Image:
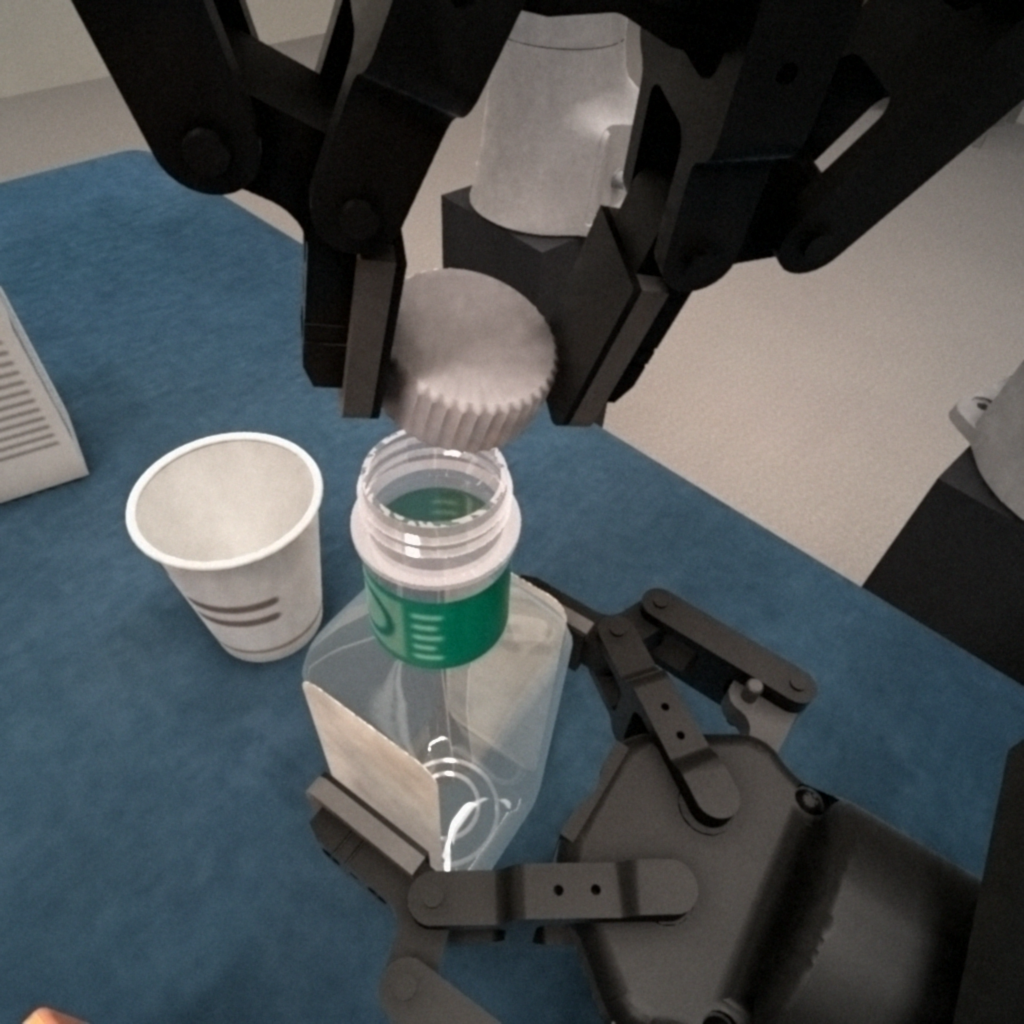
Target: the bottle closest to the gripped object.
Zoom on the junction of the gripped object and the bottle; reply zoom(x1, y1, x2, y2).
zoom(260, 260, 610, 610)
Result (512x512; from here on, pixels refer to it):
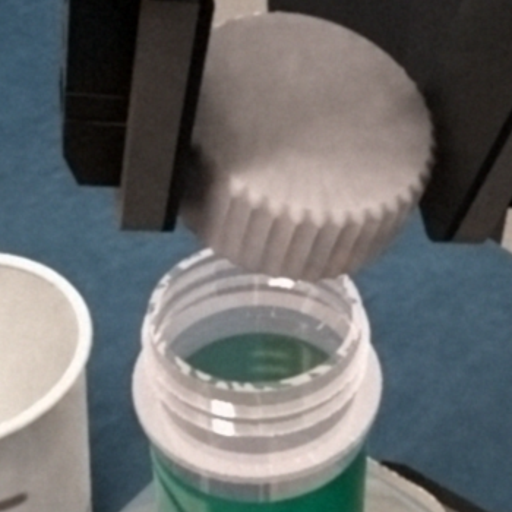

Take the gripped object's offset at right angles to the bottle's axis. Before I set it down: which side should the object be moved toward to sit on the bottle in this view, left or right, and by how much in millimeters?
Left, 5 millimeters

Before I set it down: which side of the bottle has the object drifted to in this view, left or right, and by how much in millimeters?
Right, 5 millimeters

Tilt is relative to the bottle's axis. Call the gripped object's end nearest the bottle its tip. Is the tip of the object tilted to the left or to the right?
The tip is tilted to the left.

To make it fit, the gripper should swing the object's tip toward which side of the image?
Right

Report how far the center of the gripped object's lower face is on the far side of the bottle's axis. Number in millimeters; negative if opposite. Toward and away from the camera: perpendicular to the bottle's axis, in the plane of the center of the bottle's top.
+14

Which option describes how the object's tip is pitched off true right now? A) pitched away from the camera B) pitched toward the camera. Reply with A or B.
A

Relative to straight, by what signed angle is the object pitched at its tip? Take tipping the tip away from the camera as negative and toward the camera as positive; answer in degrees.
-14°

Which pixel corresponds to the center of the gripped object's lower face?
[285, 174]

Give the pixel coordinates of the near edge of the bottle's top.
[256, 391]

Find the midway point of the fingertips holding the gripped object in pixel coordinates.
[306, 158]

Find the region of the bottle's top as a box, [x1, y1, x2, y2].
[148, 240, 362, 391]

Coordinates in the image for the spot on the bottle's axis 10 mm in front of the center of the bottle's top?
[253, 257]

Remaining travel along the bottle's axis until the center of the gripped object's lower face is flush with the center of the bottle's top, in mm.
13 mm

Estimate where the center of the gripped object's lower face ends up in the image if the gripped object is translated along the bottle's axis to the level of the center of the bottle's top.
[286, 244]
